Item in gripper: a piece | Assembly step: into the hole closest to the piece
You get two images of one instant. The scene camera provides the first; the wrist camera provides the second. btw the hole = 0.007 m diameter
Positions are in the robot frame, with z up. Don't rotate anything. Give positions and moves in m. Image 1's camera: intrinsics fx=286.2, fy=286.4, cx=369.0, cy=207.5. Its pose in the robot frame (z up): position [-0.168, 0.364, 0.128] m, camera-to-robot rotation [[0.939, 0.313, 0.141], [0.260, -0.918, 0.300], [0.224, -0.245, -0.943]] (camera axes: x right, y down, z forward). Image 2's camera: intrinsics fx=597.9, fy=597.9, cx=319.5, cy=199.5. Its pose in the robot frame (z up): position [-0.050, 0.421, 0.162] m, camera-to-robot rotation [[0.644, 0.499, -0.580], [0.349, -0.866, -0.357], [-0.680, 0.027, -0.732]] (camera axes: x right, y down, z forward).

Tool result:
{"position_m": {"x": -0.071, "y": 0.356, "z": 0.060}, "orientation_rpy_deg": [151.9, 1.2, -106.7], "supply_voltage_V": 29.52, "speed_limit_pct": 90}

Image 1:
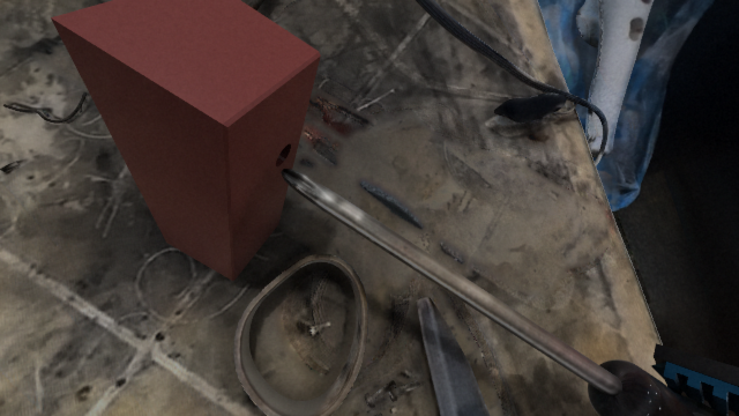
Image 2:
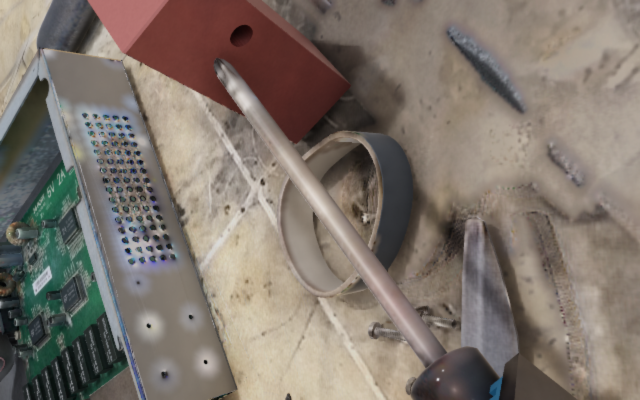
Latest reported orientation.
[151.9, 1.2, -106.7]
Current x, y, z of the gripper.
{"x": -0.071, "y": 0.356, "z": 0.060}
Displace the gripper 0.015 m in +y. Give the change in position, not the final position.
{"x": 0.000, "y": 0.015, "z": 0.000}
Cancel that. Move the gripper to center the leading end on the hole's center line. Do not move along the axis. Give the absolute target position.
{"x": -0.069, "y": 0.362, "z": 0.052}
